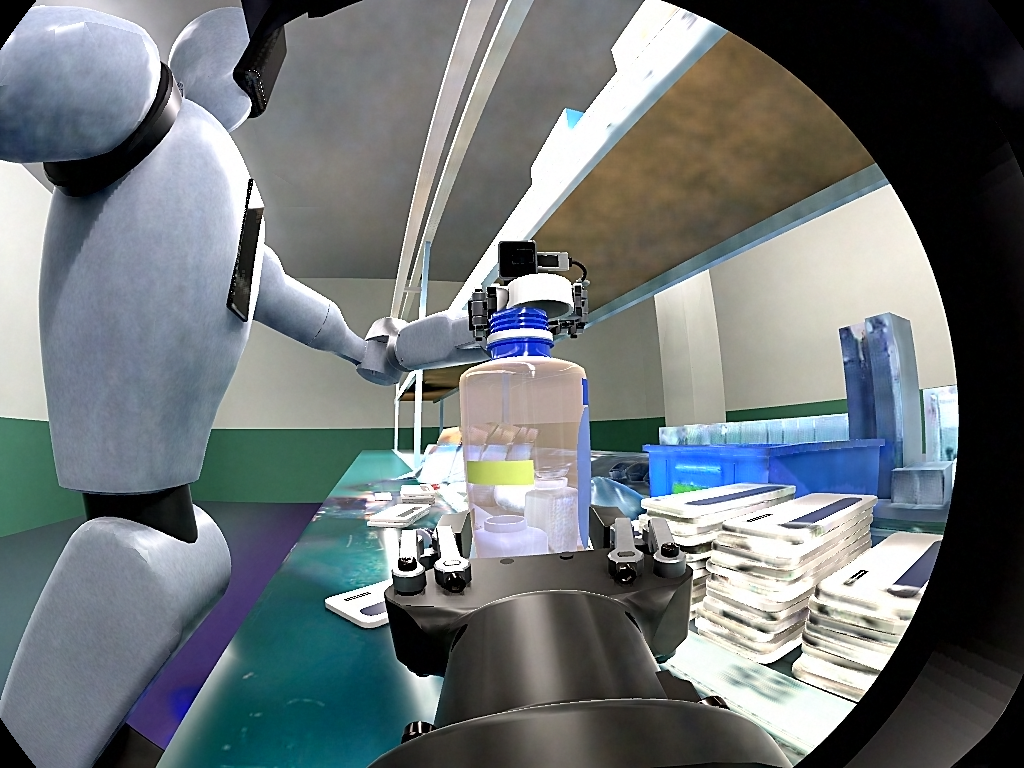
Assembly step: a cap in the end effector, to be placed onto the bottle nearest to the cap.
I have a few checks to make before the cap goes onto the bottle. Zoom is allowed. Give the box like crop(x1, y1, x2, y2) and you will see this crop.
crop(470, 210, 630, 370)
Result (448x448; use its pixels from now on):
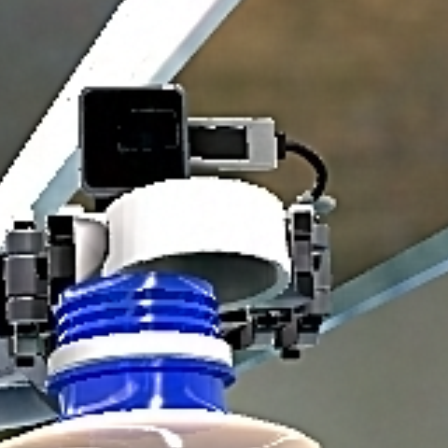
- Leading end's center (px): (197, 285)
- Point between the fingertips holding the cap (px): (199, 236)
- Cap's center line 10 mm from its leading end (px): (194, 238)
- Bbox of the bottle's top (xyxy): [58, 271, 213, 314]
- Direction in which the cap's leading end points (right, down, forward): [0.04, 0.98, -0.18]
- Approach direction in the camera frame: [0.04, 0.99, -0.11]
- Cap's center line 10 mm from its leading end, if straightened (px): (194, 237)
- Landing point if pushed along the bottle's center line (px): (198, 295)
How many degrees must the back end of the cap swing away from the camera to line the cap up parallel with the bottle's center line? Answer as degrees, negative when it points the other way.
-4
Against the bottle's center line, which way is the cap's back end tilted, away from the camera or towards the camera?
Away
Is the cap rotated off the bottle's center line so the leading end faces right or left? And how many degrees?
0°
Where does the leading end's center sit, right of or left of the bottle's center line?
Right
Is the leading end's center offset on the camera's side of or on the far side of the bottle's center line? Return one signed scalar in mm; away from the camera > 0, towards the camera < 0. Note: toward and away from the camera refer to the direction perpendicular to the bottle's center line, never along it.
3
